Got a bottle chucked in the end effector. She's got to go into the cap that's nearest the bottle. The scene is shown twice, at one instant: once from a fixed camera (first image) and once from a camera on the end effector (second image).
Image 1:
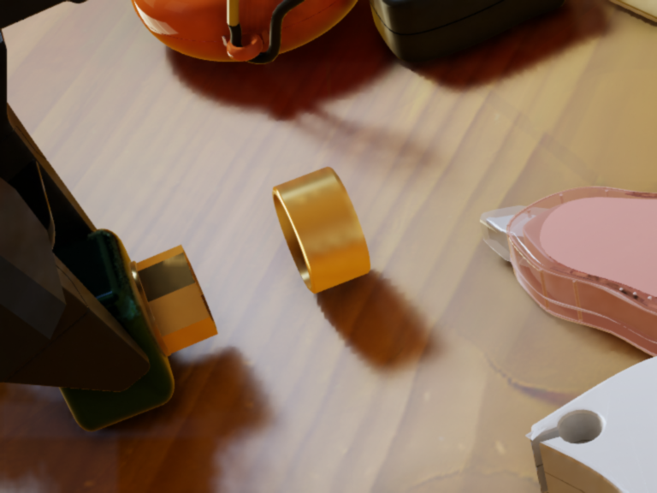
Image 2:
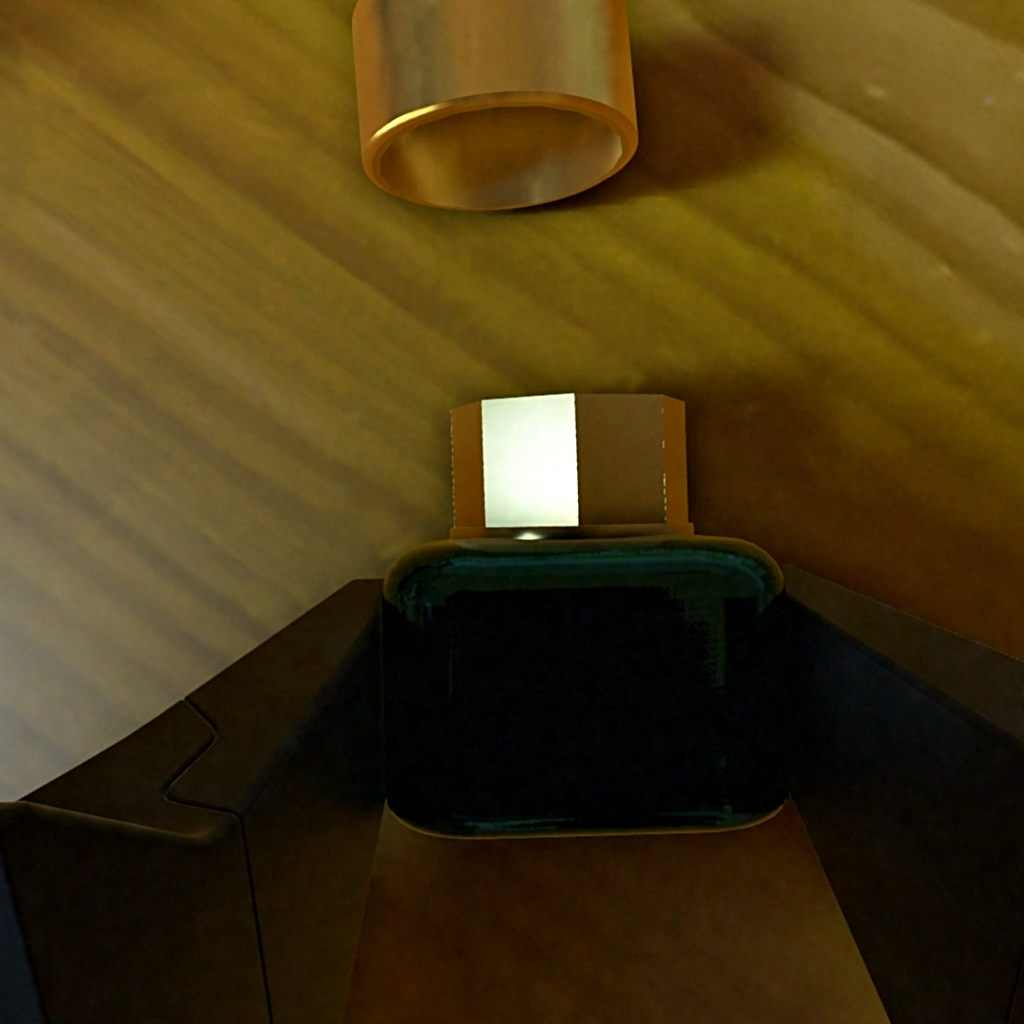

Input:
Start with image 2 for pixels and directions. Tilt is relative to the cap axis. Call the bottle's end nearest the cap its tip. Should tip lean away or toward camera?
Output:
away
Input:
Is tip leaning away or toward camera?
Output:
toward
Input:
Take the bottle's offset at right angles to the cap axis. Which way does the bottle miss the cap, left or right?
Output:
right
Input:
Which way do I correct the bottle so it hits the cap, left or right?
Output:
left
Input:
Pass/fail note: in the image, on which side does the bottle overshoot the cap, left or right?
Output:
Right
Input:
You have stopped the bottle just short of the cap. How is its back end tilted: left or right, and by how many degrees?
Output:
Left, 4°
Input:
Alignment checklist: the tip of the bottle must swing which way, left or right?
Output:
left
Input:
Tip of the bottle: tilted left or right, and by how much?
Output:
Right by 4°
